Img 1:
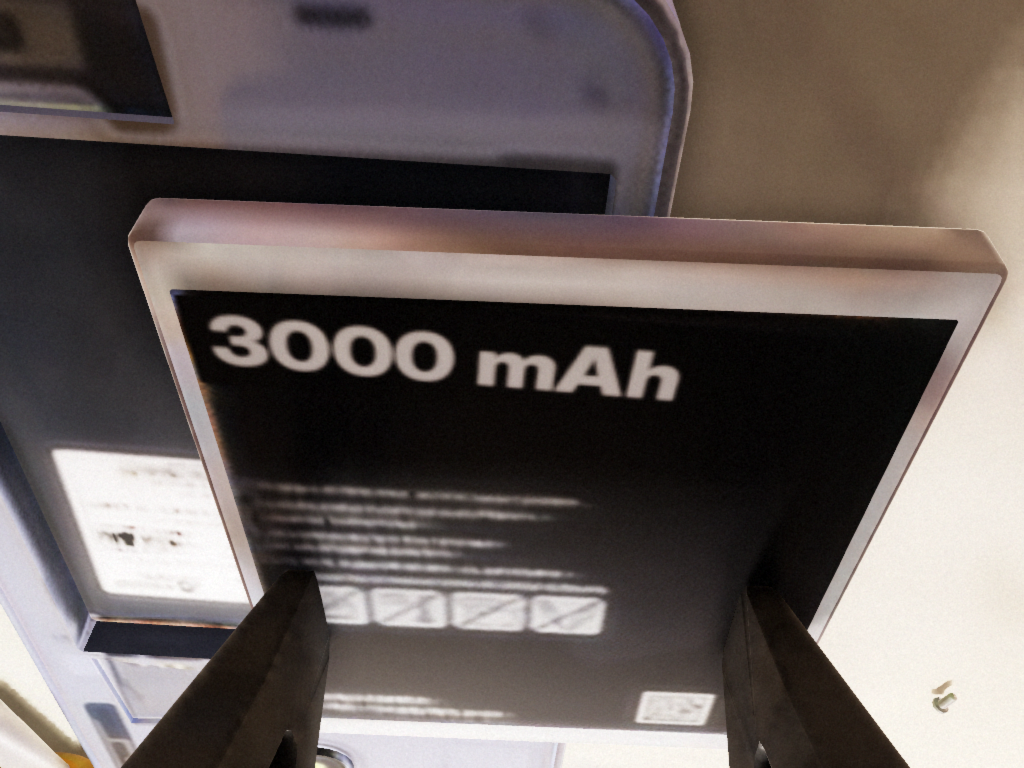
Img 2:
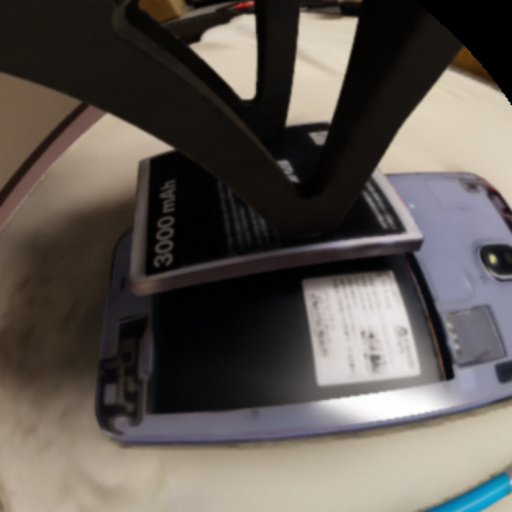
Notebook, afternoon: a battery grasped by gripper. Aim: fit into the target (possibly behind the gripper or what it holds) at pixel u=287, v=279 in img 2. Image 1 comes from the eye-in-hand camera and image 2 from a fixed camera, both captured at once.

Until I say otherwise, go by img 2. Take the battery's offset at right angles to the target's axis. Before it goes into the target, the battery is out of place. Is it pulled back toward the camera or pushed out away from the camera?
Pushed out
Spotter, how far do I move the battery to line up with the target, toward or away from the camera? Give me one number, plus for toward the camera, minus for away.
+29.3 mm
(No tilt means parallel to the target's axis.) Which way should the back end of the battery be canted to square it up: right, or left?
It should be canted left.
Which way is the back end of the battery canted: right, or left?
It's canted right.
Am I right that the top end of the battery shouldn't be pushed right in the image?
Yes
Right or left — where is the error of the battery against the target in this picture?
Left
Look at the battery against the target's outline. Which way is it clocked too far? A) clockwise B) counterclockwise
B
